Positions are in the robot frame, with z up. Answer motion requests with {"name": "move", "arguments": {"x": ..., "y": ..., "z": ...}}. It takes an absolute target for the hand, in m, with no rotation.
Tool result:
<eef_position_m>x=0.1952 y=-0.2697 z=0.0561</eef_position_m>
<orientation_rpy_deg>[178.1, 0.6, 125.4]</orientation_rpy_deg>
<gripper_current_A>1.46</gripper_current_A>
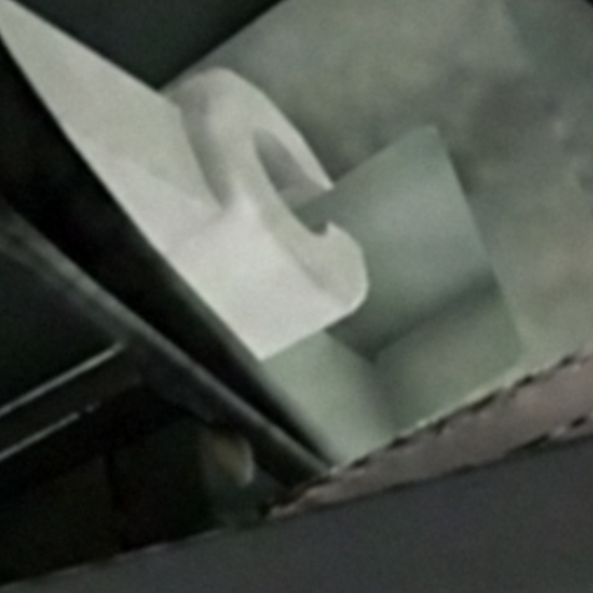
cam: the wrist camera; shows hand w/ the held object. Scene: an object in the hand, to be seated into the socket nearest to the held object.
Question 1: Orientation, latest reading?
[178.1, 0.6, 125.4]
